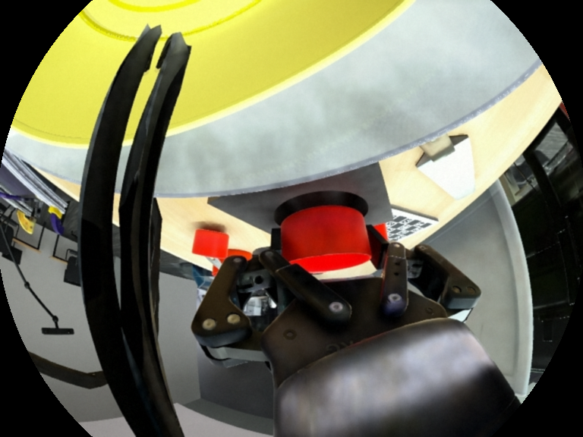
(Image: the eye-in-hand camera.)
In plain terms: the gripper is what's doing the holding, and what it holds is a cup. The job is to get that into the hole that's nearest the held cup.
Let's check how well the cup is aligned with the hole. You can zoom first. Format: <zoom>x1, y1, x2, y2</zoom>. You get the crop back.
<zoom>250, 120, 440, 310</zoom>
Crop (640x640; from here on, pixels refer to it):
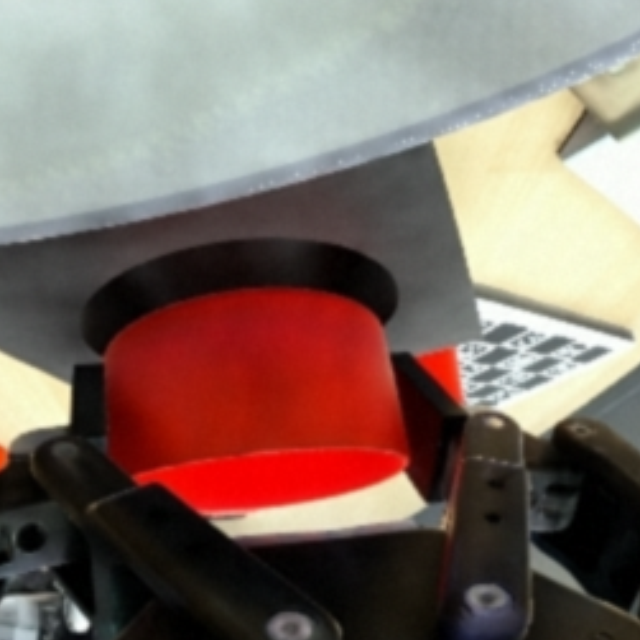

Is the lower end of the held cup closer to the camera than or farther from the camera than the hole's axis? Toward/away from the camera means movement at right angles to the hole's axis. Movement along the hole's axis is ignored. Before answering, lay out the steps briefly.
Leading end at (242, 347), hole at (240, 324)
Gap along the axis ≈ 2.2 mm
Pushed straight in, it lands at (242, 340)
Its miss has a component of 16.0 px farther from the camera
Scale that way ≈ 1.65 px/mm
Offset = 16.0 / 1.65 = 9.7 mm
Answer: farther

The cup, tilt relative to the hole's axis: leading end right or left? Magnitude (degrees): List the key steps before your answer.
Leading end at (242, 347)
30 mm back along its center line: (255, 464)
If it were straight, that would be at (254, 464)
The difference has a component of 1.4 px right
At about 4.22 px/mm, that's 1.4 / 4.22 = 0.3 mm
Its back end leans asin(0.3 / 30) = 1° that way, so its leading end points left
Answer: left, 1°

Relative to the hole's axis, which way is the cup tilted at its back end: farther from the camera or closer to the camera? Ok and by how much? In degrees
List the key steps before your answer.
If it were straight, the cup would be seen about 67° from end-on
It's seen about 68° from end-on
Its back end leans 68 - 67 = 1° farther from the camera, so its leading end points closer to the camera
Answer: farther, 1°

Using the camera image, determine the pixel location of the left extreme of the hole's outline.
(84, 340)

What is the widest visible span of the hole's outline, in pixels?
320 px

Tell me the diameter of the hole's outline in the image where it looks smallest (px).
139 px

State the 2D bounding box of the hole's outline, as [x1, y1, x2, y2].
[80, 238, 398, 380]

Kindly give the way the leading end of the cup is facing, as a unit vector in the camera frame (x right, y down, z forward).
[-0.05, -0.91, 0.41]

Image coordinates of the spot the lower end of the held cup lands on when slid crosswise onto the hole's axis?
(241, 332)
